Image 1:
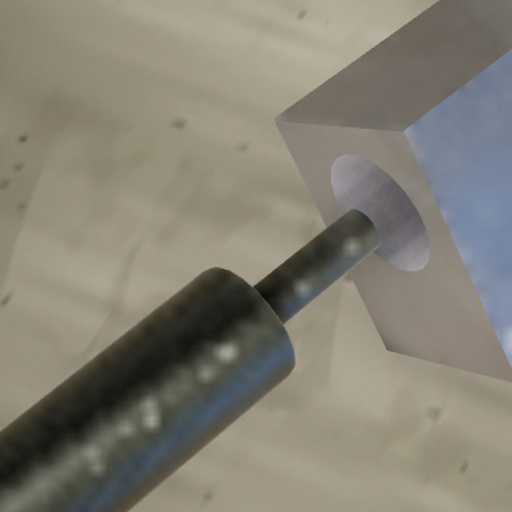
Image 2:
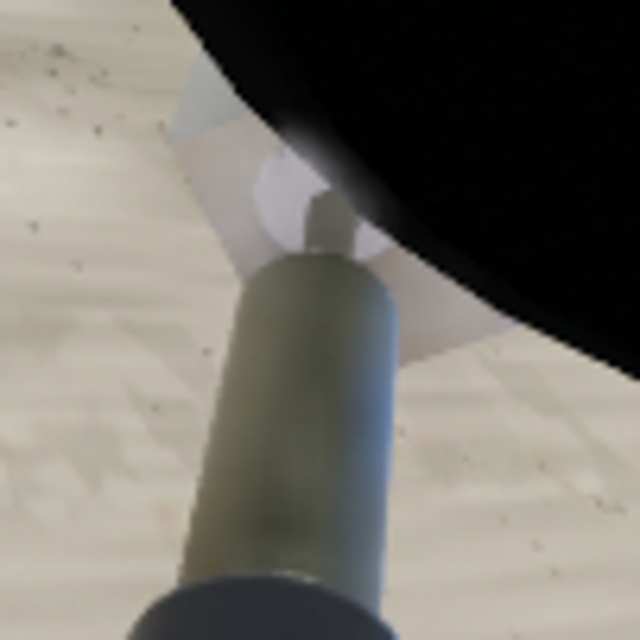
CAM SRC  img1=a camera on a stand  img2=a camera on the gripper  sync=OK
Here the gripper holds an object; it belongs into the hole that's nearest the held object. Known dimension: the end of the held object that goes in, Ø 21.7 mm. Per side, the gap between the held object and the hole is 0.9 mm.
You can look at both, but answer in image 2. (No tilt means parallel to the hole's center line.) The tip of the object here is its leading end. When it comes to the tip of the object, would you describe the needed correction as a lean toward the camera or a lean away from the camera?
Away
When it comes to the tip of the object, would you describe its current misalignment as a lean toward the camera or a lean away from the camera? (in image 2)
Toward
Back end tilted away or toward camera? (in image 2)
away
